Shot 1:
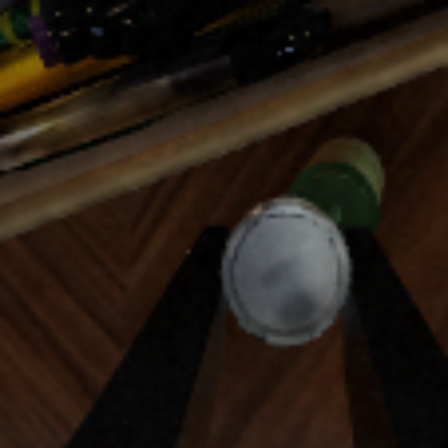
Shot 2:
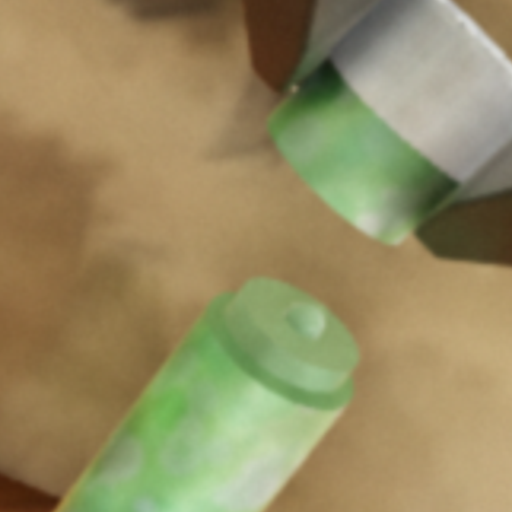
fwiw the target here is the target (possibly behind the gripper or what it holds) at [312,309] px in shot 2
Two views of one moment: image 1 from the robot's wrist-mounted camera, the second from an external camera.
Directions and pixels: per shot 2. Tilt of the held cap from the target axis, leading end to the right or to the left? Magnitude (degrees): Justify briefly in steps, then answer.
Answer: Leading end at (335, 180)
20 mm back along its center line: (472, 46)
If it were straight, that would be at (450, 33)
The difference has a component of 25.1 px to the right
At about 10.13 px/mm, that's 25.1 / 10.13 = 2.5 mm
Its rear end leans asin(2.5 / 20) = 7° that way, so its leading end points to the left
Final answer: Left, 7°
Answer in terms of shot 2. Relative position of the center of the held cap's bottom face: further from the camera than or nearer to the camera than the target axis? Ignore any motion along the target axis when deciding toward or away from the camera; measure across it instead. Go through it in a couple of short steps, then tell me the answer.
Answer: Shot 2: leading end at (335, 180), target at (312, 309)
Shot 1: leading end at (286, 254), target at (329, 217)
Let g be the gap along the axis, d the offset away from shot 2's camera, and s the offset to the right in shot 2
s ≈ -6.6 mm
In shot 2 it looks 11.9 mm out along the axis: 0.9 g + 0.43 d + 0.01 s = 11.9
In shot 1 it looks 7.7 mm out along the axis: 0.24 g - 0.94 d - 0.26 s = 7.7
Solving: g = 14.6 mm, d = -2.6 mm
Final answer: Nearer
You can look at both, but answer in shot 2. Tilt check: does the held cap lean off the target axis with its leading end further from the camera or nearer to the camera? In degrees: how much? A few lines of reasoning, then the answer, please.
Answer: If it were straight, the held cap would be seen about 68° from end-on
It's seen about 76° from end-on
Its rear end leans 76 - 68 = 8° further from the camera, so its leading end points nearer to the camera
Final answer: Nearer, 8°
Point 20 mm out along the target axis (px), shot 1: (322, 246)
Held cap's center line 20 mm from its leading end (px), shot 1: (288, 275)
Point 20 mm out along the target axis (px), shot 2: (421, 174)
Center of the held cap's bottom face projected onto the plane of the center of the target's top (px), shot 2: (255, 280)
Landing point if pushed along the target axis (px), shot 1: (295, 232)
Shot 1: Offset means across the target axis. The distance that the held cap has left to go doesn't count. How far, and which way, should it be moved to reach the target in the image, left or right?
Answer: 6.5 mm right
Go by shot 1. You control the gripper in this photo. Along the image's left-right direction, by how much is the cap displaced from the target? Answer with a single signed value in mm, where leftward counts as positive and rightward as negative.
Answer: +6.5 mm
